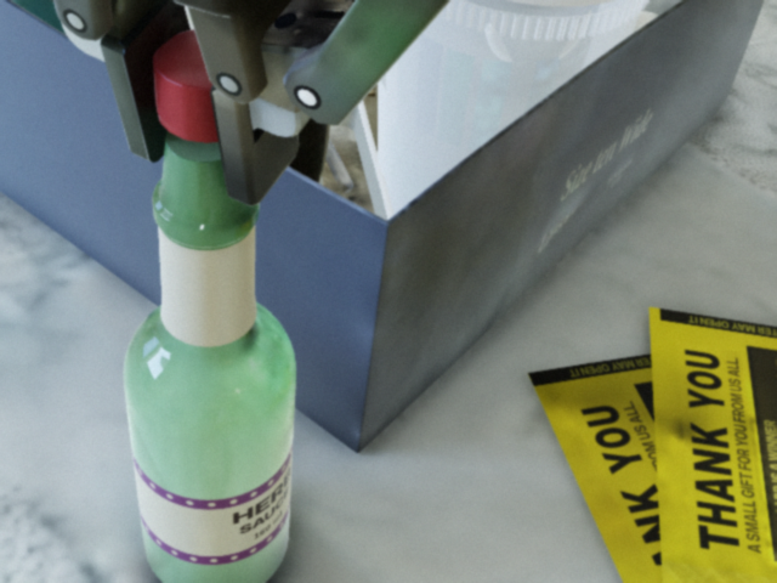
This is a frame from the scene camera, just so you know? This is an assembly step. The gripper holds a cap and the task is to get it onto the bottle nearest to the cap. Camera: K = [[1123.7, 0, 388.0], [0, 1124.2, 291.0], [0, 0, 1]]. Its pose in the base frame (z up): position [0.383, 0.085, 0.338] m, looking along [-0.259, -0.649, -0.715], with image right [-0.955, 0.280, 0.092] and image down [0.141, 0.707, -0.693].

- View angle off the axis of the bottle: 51.6°
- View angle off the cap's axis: 52.8°
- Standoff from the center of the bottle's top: 6.2 mm
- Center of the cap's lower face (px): (209, 111)

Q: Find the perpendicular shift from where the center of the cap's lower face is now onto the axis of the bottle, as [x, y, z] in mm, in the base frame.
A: [1.5, 1.4, 0.0]

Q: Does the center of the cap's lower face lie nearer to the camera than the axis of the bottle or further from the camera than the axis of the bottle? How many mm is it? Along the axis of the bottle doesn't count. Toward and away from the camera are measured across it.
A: Further, 1.6 mm
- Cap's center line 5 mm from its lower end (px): (209, 93)
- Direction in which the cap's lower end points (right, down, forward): [-0.10, 0.69, 0.71]
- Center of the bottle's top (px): (204, 137)
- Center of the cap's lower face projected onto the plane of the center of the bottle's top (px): (209, 133)

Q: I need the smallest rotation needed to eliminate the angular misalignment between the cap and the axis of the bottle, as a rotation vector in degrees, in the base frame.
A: [0, 0, 0]
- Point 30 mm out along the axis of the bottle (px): (201, 24)
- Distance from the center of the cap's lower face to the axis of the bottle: 2.0 mm
